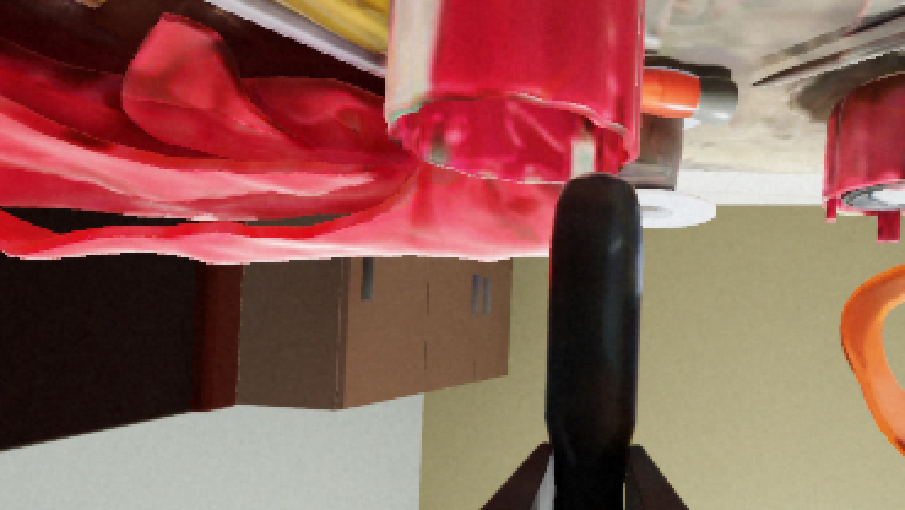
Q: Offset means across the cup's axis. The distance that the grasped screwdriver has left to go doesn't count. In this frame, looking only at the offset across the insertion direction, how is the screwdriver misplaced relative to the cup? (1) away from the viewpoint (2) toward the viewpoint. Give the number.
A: 1
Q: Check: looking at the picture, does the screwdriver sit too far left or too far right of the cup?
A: Too far right
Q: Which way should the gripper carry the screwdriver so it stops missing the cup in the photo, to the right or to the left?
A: It should carry it to the left.
